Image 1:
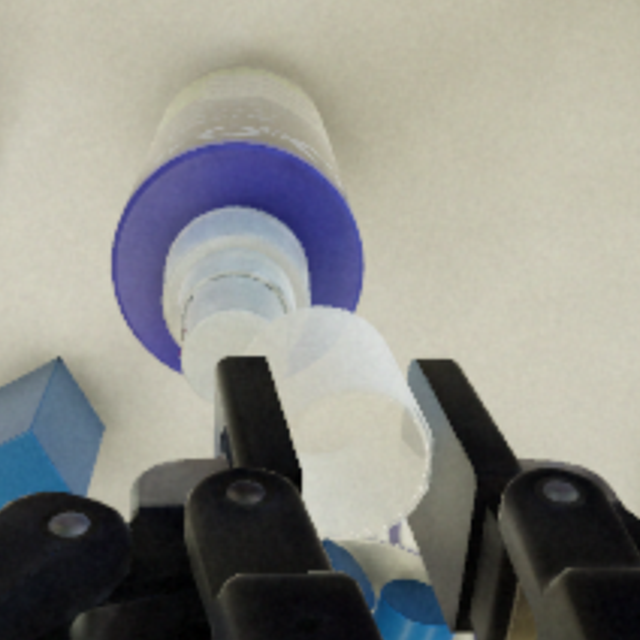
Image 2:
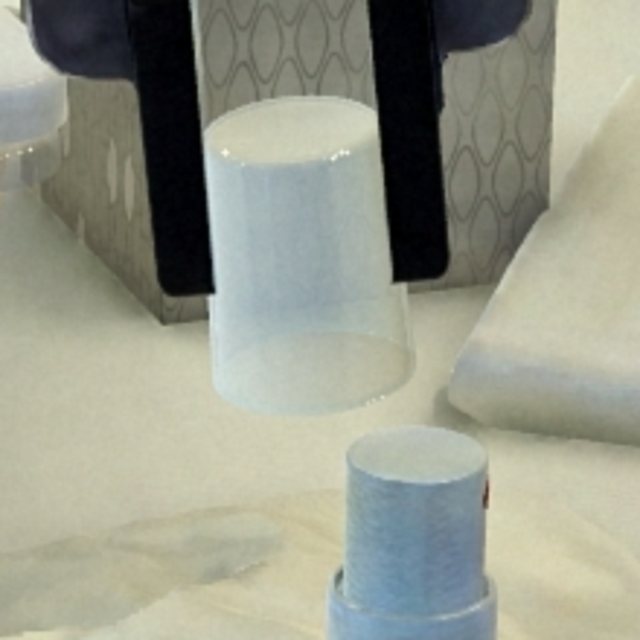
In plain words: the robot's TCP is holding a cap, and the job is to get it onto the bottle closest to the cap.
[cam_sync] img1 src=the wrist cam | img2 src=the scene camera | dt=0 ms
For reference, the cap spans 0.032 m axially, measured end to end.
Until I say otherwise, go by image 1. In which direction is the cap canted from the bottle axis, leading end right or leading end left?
Left
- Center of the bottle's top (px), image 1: [234, 360]
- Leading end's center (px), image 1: [316, 384]
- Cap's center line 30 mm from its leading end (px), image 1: [353, 462]
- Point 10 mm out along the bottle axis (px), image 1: [232, 383]
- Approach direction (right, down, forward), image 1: [0.14, -0.38, 0.92]
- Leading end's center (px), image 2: [314, 371]
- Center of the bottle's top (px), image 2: [417, 452]
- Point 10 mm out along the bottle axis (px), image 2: [420, 375]
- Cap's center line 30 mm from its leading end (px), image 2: [292, 139]
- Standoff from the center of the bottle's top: 10.5 mm
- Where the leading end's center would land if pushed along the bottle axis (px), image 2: [312, 452]
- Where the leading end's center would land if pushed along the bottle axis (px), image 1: [313, 359]
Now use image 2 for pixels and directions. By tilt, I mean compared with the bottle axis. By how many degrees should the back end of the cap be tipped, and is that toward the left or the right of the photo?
7°, toward the right.
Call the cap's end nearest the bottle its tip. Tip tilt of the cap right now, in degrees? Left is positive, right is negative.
-7°
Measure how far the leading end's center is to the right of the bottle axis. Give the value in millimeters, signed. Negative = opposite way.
-12.6
